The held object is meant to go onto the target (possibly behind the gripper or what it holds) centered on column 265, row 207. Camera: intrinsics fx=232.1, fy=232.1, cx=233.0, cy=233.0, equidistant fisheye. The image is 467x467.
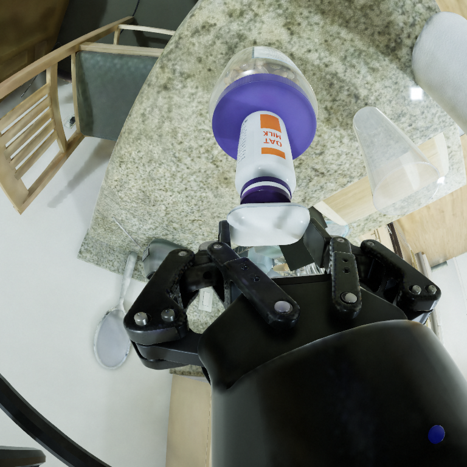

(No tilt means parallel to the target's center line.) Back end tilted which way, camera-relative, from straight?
Away from the camera.
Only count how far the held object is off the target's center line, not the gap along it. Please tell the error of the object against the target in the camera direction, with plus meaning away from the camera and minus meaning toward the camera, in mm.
+5 mm
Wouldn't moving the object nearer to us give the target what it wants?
Yes
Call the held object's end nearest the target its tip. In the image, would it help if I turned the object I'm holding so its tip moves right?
Yes
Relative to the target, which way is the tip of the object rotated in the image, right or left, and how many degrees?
Left, 5 degrees
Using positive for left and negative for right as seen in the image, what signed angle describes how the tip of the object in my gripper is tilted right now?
5°
